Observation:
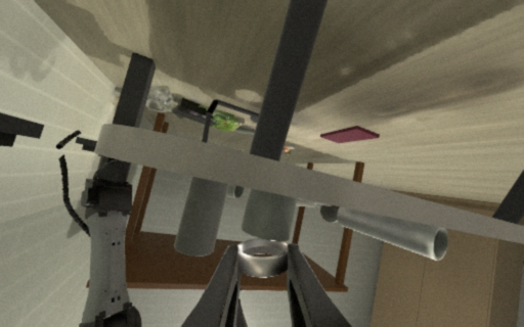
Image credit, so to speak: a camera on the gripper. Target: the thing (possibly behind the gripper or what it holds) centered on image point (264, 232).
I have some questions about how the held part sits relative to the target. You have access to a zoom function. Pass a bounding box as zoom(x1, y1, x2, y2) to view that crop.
zoom(210, 200, 320, 310)
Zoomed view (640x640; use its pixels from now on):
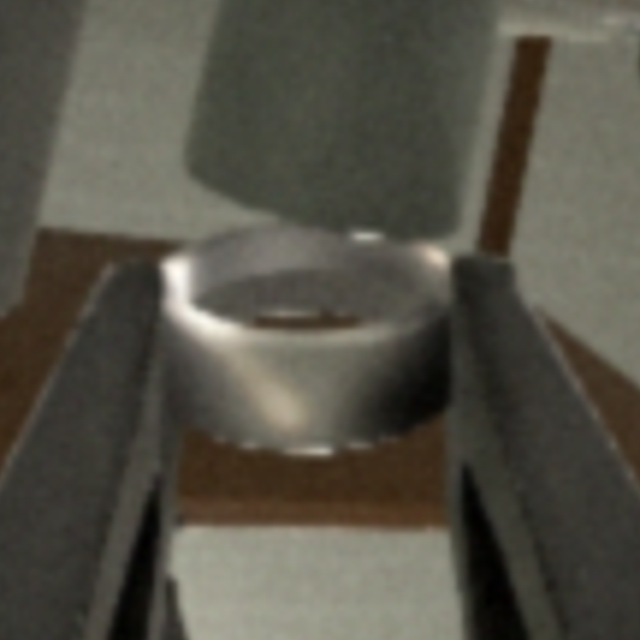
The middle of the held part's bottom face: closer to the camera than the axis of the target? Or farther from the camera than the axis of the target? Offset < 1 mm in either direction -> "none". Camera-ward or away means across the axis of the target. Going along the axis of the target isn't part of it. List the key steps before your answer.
Leading end at (306, 273), target at (319, 189)
Gap along the axis ≈ 5.1 mm
Pushed straight on, it lands at (319, 212)
Its miss has a component of 21.7 px closer to the camera
Scale that way ≈ 2.94 px/mm
Offset = 21.7 / 2.94 = 7.4 mm
So: closer
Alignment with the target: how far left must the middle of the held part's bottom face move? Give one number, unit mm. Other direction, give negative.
0.4
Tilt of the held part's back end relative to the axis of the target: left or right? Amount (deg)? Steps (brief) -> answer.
Leading end at (306, 273)
10 mm back along its center line: (307, 394)
If it were straight, that would be at (281, 395)
The difference has a component of 26.0 px right
At about 11.99 px/mm, that's 26.0 / 11.99 = 2.2 mm
Its back end leans asin(2.2 / 10) = 13° that way, so its leading end points left
So: right, 13°
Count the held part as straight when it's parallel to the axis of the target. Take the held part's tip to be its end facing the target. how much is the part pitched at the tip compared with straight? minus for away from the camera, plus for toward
+4°
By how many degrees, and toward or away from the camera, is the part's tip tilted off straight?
4 degrees, toward the camera.
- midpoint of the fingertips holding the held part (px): (306, 307)
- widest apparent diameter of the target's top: 288 px
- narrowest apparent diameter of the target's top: 72 px
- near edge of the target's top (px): (310, 229)
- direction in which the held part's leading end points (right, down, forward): [-0.01, -1.00, 0.03]
